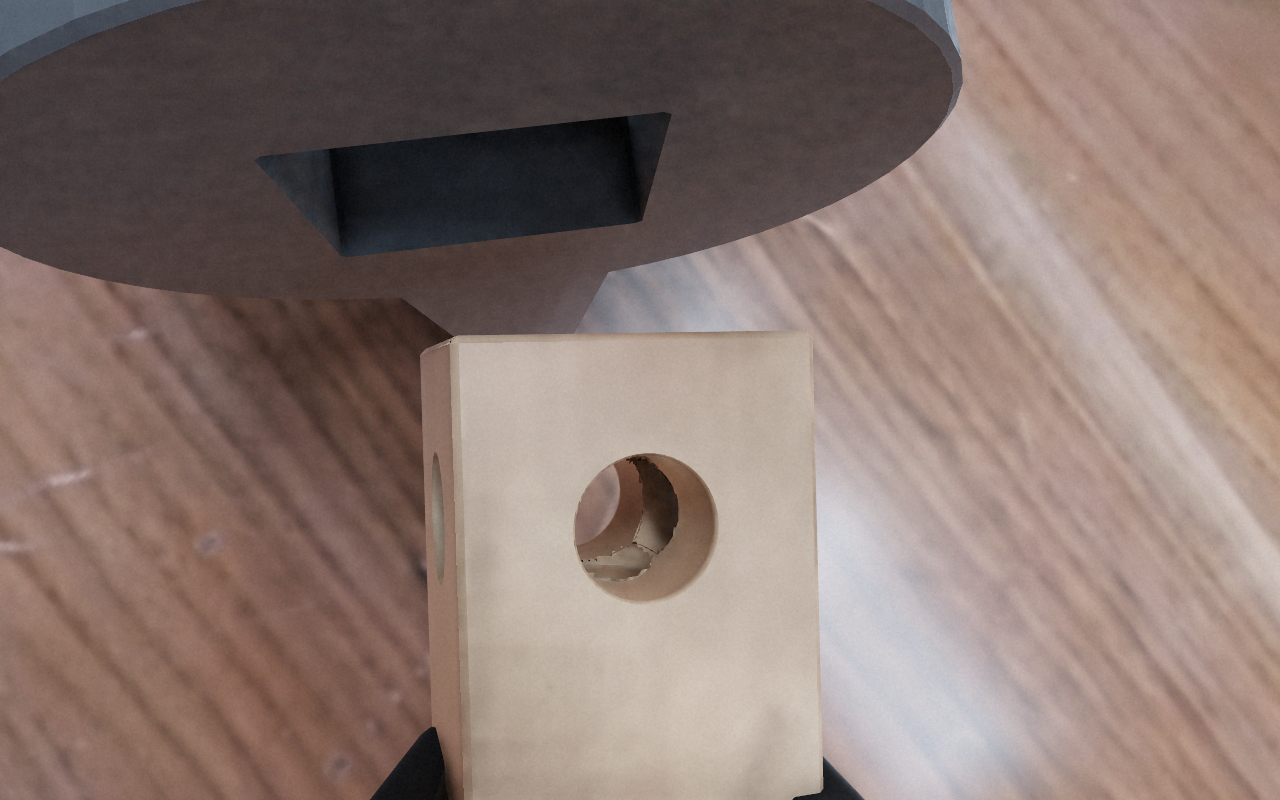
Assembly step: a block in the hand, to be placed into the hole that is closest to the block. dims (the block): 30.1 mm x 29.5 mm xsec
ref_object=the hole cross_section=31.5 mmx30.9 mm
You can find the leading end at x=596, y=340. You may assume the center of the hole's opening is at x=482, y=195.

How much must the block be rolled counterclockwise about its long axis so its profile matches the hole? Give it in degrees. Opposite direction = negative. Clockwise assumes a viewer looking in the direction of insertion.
11
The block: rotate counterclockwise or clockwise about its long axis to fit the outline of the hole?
Counterclockwise
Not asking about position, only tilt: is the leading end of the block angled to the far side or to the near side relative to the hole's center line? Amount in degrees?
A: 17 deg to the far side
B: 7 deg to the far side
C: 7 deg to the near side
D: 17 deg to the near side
C
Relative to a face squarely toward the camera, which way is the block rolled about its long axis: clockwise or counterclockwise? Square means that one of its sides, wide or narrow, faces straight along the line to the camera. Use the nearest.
Clockwise
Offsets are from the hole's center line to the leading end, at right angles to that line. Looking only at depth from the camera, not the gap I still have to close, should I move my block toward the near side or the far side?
Toward the near side.
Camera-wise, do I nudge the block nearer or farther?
nearer
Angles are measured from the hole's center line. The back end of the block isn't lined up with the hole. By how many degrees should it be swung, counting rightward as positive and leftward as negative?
+6°
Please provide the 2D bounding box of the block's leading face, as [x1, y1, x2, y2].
[419, 329, 815, 349]
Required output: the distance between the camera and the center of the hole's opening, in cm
9.6 cm
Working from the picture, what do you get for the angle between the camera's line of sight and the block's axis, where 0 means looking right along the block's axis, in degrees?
88 deg
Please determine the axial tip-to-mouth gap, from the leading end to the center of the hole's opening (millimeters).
13.6 mm
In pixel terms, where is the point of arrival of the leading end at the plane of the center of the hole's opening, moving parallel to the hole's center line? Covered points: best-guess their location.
x=576, y=196
